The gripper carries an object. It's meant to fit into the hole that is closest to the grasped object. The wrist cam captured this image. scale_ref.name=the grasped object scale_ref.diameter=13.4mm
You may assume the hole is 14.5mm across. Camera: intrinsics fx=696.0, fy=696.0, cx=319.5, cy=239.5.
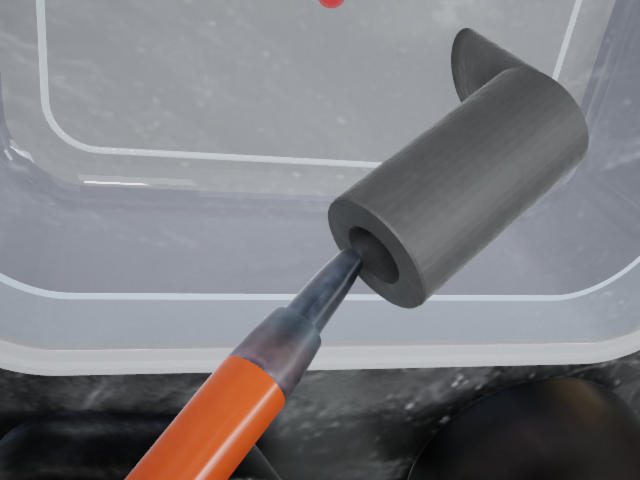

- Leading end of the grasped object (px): (357, 251)
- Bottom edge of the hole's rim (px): (396, 283)
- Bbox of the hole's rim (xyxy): [348, 226, 399, 283]
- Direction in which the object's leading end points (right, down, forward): [0.53, -0.63, 0.57]
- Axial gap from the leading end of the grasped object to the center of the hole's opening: 1.3 mm
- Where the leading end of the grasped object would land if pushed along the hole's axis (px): (361, 248)
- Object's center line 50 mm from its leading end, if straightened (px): (159, 412)
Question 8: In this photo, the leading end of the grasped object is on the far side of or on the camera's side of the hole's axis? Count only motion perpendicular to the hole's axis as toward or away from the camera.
Far side
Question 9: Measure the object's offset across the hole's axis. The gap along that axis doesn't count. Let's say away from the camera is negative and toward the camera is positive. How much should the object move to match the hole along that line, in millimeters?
+2.1 mm
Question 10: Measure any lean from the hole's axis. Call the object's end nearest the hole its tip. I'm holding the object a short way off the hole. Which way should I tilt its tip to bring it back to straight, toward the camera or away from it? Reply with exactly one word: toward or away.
toward
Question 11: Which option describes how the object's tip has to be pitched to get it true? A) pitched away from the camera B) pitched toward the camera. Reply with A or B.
B
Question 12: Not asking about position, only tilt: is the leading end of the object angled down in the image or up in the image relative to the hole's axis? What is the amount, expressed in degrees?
Up, 10°
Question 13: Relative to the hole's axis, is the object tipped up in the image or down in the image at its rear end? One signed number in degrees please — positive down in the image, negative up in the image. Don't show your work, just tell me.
+10
